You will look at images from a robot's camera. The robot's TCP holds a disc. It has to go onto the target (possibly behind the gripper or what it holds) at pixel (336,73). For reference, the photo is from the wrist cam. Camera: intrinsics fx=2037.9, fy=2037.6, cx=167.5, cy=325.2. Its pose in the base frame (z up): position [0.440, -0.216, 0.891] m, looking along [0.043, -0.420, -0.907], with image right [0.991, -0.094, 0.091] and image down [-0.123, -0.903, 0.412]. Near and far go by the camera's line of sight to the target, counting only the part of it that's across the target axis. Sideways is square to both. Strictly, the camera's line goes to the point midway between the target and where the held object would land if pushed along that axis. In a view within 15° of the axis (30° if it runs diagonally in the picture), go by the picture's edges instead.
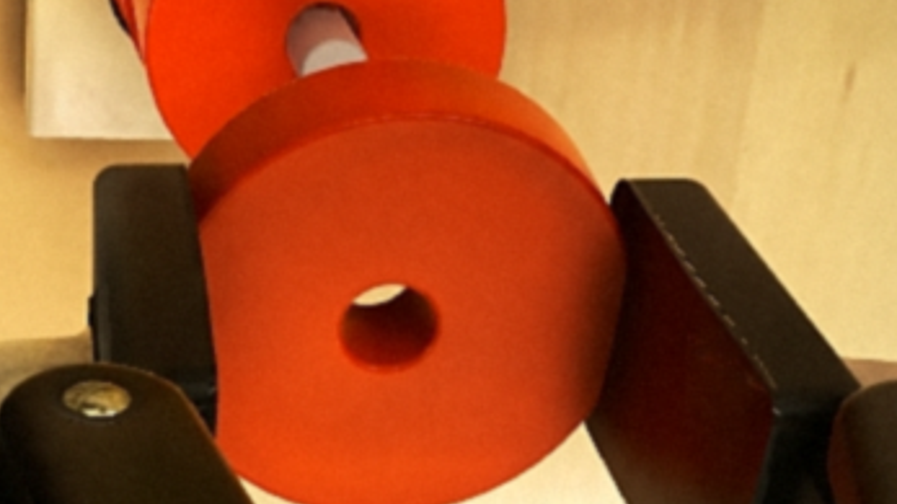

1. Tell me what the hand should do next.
Swing the disc's back end 5 degrees right and 5 degrees toward the camera, pivoting on its leading end. Shift the disc 4.3 mm right and 3.8 mm toward the camera. Then slide it straight on.
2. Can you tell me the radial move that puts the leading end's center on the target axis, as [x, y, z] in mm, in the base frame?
[2.6, 5.2, 0.0]
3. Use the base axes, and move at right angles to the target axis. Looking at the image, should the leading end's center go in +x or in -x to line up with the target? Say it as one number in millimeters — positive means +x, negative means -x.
2.6
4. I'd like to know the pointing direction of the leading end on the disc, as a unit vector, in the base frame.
[0.04, 0.12, -0.99]
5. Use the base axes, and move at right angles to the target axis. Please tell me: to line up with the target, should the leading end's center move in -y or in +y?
+y
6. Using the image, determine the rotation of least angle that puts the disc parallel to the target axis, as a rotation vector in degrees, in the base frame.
[-7, 2, 0]
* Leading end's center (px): [378, 263]
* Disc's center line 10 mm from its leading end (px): [397, 326]
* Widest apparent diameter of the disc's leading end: 454 px
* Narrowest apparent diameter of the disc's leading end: 386 px
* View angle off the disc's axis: 31 degrees
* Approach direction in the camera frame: [-0.09, -0.41, 0.91]
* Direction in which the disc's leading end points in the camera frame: [-0.06, -0.52, 0.85]
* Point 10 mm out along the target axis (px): [354, 105]
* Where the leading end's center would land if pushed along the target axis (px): [313, 126]
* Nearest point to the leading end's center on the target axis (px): [406, 201]
